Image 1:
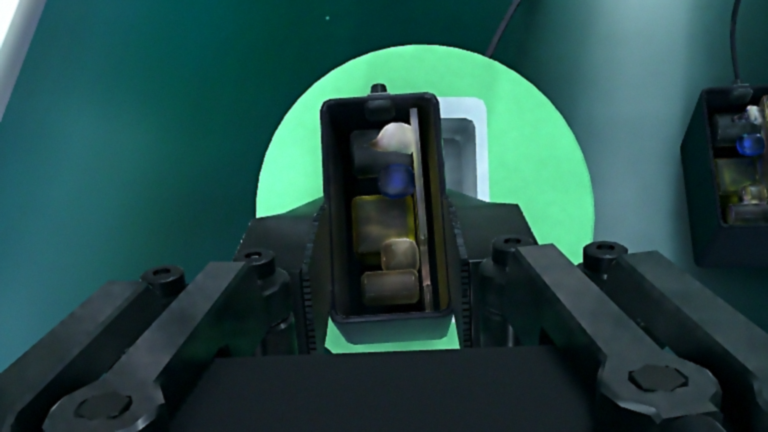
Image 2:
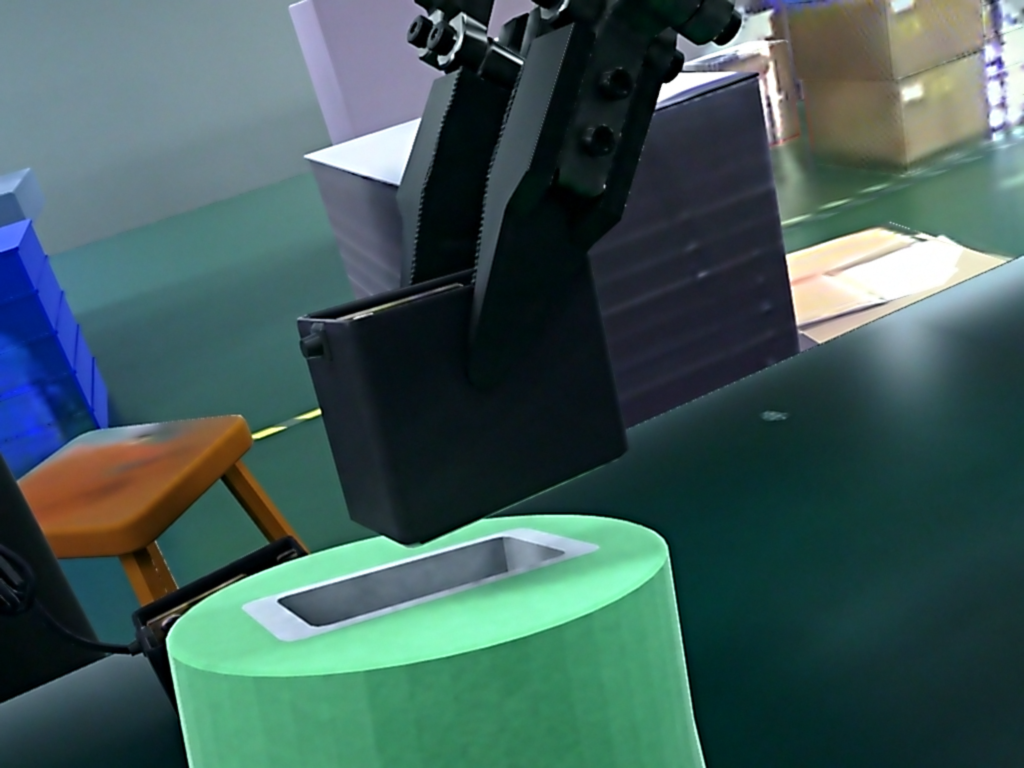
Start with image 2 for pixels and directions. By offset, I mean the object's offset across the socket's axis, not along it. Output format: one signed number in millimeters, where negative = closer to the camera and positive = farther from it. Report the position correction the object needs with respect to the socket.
6
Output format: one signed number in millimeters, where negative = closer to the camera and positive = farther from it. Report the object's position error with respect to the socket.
-6
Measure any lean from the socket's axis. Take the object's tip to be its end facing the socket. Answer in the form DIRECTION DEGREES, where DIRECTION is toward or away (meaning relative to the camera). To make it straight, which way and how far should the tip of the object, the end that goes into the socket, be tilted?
toward 8
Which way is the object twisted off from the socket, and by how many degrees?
Counterclockwise, 3°
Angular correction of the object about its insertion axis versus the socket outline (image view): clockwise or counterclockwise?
clockwise
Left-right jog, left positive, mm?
16 mm
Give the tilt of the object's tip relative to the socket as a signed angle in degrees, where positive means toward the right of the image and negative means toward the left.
+4°
